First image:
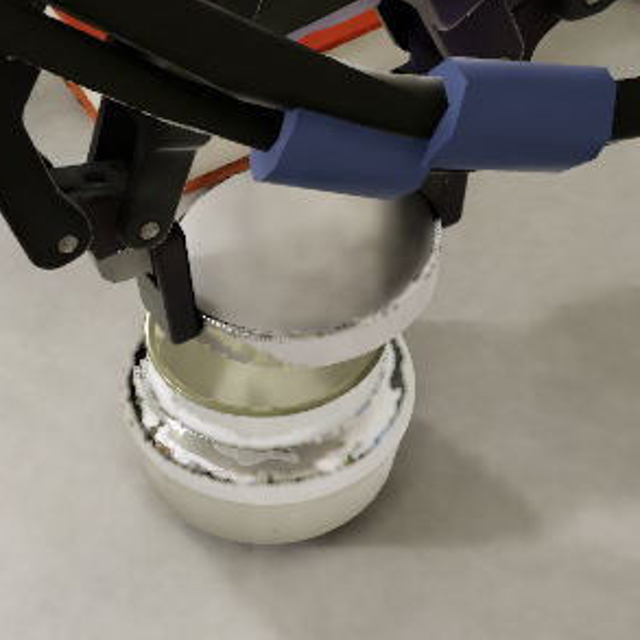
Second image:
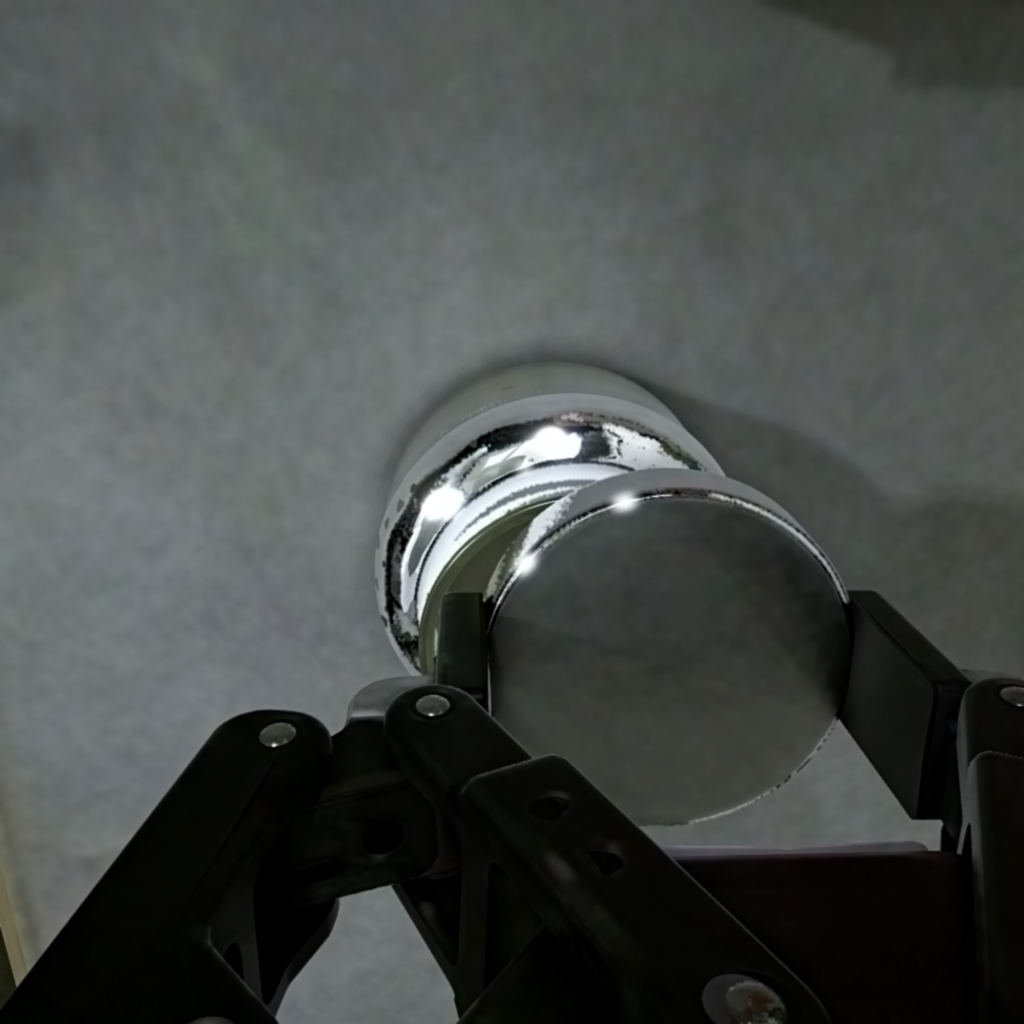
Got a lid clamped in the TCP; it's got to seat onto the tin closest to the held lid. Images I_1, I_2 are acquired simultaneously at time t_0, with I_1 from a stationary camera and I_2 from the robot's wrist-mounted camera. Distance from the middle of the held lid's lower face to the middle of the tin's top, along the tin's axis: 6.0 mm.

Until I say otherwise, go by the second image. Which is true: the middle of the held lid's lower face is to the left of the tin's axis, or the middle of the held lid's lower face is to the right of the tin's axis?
right
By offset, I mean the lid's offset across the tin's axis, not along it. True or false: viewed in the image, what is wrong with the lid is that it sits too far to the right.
True
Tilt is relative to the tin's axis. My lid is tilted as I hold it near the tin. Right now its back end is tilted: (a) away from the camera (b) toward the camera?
b
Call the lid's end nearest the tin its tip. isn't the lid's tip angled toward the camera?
no
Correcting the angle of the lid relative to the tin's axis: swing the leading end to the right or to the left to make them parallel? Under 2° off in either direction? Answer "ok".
ok
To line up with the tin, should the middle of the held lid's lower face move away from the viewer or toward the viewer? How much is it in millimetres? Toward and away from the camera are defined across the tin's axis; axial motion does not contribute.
away, 0.8 mm
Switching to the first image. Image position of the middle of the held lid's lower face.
(295,272)
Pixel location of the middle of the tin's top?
(260,318)
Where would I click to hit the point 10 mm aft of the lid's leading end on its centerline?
(294,245)
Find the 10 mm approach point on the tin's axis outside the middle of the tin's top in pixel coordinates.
(260,294)
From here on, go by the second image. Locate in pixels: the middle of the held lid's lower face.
(656,637)
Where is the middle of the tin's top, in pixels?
(582,647)
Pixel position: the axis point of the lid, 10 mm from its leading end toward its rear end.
(666,665)
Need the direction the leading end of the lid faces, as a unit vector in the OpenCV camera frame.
[-0.03, -0.33, 0.94]
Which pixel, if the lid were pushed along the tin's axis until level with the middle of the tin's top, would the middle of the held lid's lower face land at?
(649,621)
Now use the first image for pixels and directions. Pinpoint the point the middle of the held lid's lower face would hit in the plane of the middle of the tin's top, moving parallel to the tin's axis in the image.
(294,287)
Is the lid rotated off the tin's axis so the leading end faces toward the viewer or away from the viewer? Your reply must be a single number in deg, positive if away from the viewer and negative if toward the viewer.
-2
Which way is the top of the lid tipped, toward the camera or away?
away
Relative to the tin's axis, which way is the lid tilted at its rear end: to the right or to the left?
left
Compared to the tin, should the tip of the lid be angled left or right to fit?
Left.
